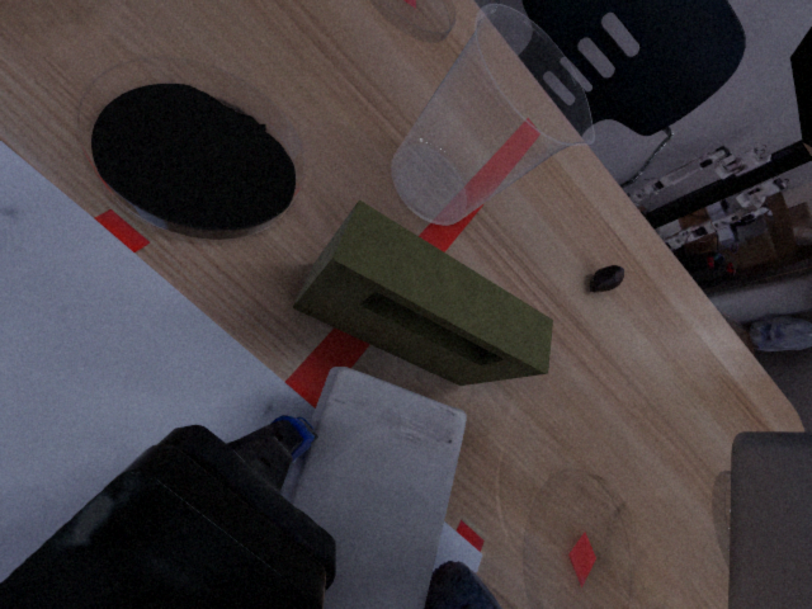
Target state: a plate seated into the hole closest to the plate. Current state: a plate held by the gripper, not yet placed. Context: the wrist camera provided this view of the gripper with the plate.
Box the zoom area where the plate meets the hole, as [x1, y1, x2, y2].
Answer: [130, 109, 630, 609]
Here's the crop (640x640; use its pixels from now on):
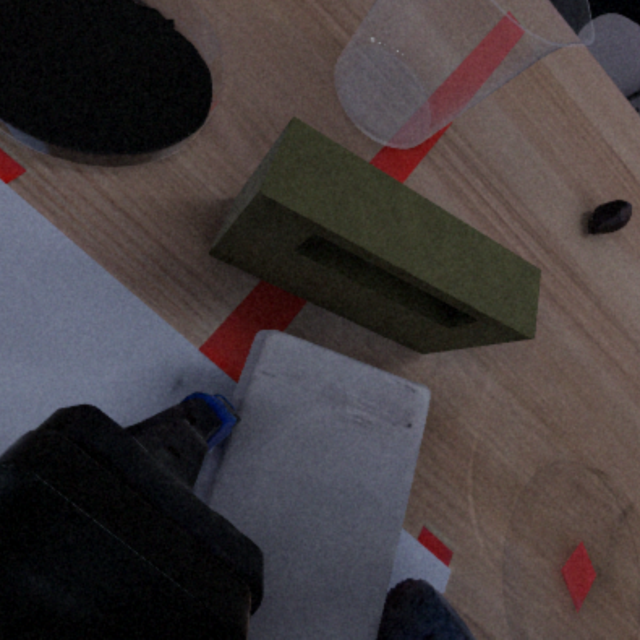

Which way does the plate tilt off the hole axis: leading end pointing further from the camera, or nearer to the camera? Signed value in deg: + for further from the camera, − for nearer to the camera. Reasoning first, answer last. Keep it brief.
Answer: If it were straight, the plate would be seen about 77° from end-on
It's seen about 83° from end-on
Its rear end leans 83 - 77 = 6° further from the camera, so its leading end points nearer to the camera
=> -6

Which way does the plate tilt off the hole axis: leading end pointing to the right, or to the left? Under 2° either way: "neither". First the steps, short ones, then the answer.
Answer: Leading end at (350, 358)
50 mm back along its center line: (300, 527)
If it were straight, that would be at (301, 531)
The difference has a component of 2.6 px to the left
At about 3.54 px/mm, that's 2.6 / 3.54 = 0.7 mm
Its rear end leans asin(0.7 / 50) = 1° that way, so its leading end points to the right
=> neither

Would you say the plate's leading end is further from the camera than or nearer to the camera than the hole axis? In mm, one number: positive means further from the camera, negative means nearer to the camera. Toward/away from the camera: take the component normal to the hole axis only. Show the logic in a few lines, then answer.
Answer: Leading end at (350, 358), hole at (389, 286)
Gap along the axis ≈ 25.1 mm
Pushed straight in, it lands at (369, 289)
Its miss has a component of 8.3 px further from the camera
Scale that way ≈ 1.13 px/mm
Offset = 8.3 / 1.13 = 7.3 mm
=> +7.3
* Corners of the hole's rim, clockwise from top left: (292, 250), (315, 233), (481, 321), (447, 328)
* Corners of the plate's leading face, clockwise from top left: (260, 326), (271, 324), (434, 387), (413, 385)
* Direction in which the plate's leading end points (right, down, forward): [0.29, -0.89, 0.35]
